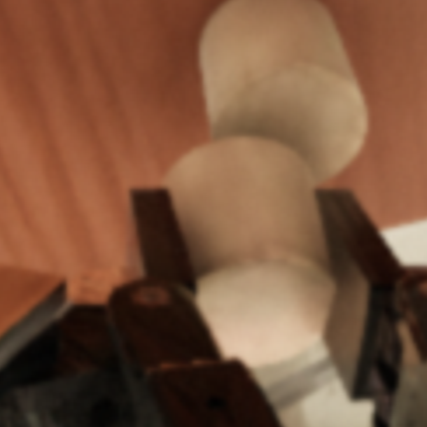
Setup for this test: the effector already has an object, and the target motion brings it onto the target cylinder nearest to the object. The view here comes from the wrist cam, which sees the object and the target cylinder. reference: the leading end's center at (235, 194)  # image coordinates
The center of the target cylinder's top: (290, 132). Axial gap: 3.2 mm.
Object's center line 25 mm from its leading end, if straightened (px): (252, 291)

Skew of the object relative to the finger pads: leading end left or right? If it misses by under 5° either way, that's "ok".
ok
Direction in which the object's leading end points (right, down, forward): [-0.03, -0.67, 0.75]
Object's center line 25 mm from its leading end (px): (254, 298)
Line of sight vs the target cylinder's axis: 38°

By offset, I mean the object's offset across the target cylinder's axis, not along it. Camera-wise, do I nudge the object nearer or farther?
nearer

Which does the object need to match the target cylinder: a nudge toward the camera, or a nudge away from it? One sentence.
It needs a nudge toward the camera.
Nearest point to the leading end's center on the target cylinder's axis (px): (293, 143)

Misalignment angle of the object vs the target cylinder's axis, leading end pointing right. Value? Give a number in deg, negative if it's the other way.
0

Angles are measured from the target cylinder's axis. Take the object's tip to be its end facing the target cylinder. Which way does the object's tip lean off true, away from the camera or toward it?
Toward

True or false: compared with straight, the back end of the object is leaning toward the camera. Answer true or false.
false
